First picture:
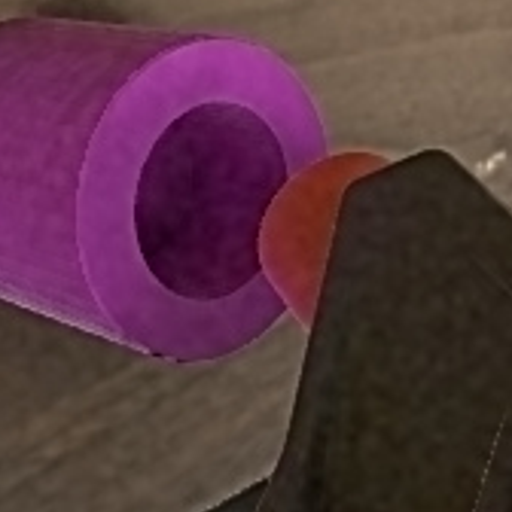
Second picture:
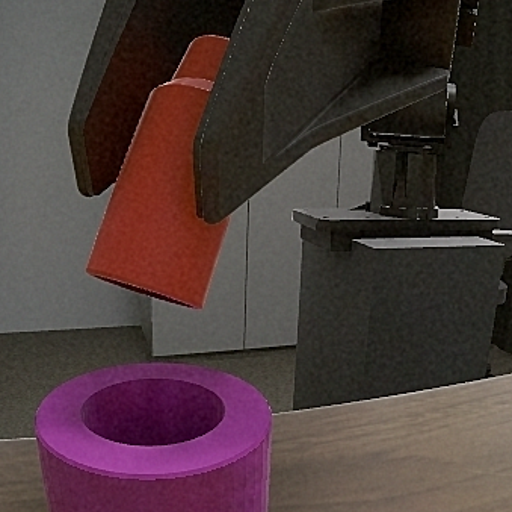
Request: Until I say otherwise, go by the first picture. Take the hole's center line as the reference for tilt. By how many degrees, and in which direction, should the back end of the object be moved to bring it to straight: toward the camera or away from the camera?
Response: 12°, away from the camera
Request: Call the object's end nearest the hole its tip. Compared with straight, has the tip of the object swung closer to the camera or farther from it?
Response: farther
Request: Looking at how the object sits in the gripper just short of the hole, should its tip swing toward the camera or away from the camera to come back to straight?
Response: Its tip should swing 12° toward the camera.
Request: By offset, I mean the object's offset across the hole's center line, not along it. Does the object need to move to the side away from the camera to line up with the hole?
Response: No
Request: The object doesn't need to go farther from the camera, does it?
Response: No, it doesn't.
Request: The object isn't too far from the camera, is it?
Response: Yes, it is.
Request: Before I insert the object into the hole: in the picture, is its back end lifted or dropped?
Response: Dropped
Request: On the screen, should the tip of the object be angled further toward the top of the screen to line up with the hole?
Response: No
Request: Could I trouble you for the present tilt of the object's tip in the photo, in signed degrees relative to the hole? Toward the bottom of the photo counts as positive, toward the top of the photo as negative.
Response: -24°
